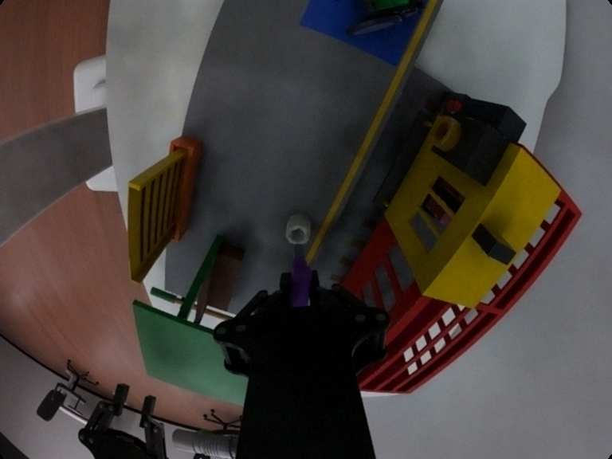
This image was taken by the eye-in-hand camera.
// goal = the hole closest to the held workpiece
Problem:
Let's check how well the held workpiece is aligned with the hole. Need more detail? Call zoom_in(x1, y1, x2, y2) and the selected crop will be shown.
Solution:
zoom_in(250, 170, 350, 270)
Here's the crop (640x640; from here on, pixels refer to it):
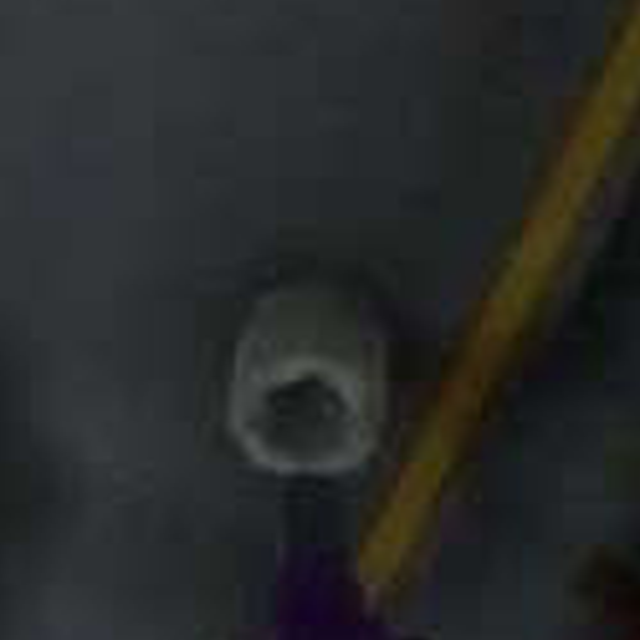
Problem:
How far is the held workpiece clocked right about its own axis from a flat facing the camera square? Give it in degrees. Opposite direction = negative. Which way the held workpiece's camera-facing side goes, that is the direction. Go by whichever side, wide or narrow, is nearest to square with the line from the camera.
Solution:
6
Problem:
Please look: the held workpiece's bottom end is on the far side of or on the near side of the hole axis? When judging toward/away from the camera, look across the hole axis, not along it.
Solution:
near side
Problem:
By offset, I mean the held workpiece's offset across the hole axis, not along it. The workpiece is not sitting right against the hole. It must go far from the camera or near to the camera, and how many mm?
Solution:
Far from the camera, by 7.2 mm.
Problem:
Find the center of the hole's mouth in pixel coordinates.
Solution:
[307, 420]
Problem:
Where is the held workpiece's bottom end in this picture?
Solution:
[309, 488]
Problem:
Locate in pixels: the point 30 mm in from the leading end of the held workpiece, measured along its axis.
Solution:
[315, 627]
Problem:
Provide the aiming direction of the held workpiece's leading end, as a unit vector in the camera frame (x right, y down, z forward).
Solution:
[-0.05, -0.50, 0.86]
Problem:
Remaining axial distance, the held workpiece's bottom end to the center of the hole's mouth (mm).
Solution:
28.1 mm
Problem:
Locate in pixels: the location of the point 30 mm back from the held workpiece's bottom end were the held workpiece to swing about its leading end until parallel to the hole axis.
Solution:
[300, 630]
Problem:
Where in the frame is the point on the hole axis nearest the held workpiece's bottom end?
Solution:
[299, 530]
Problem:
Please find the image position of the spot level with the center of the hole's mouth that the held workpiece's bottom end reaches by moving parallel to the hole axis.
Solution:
[316, 380]
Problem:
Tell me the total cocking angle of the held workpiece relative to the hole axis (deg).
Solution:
4°
